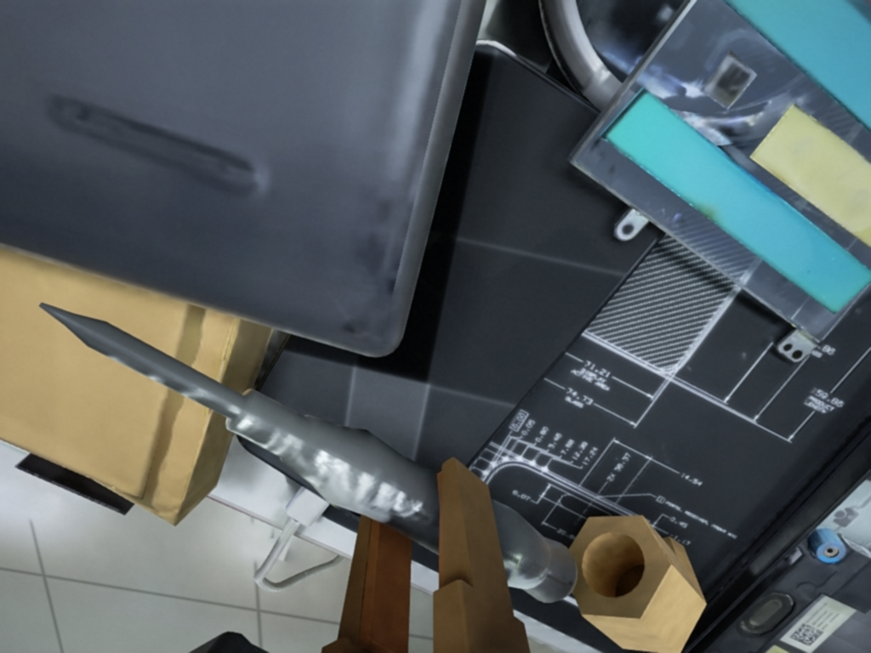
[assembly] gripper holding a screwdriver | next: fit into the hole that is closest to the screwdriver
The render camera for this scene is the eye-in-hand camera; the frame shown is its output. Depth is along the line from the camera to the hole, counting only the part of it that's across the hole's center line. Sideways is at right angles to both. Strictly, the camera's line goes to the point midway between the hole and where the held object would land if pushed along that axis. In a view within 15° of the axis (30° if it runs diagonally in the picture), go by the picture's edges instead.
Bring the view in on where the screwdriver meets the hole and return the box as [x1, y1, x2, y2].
[420, 363, 710, 653]
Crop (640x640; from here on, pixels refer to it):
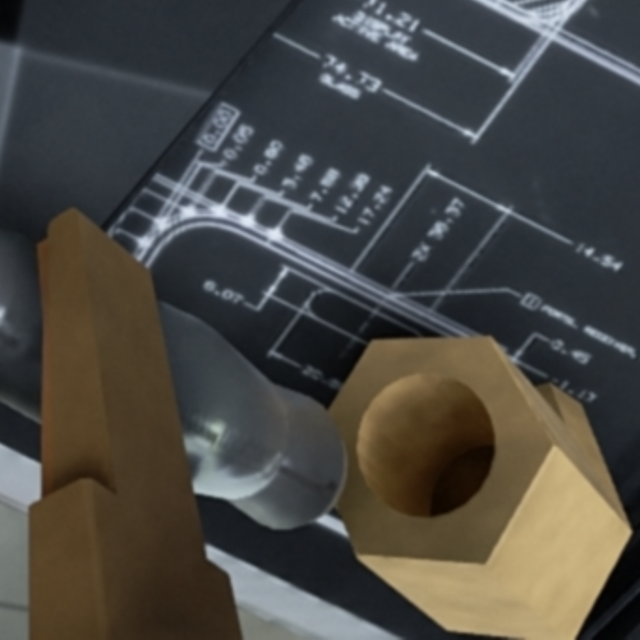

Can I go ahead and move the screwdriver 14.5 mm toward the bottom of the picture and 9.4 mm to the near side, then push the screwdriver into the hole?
Not yet. That move goes the wrong way. Swing the screwdriver's tail end 7.7° toward the top of the picture, pivoting on its leading end. Shift the screwdriver 14.5 mm toward the top of the picture and 9.4 mm to the near side. Then push it straight in.
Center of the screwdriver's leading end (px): [301, 467]
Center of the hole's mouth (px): [424, 442]
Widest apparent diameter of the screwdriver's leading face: 120 px
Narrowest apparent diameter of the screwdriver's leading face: 98 px
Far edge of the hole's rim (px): [373, 399]
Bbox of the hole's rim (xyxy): [356, 373, 495, 517]
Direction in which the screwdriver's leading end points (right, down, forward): [0.66, 0.52, 0.54]
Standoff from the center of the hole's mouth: 5.1 mm
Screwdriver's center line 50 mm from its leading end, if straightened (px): [117, 312]
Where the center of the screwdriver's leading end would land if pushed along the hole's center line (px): [316, 480]
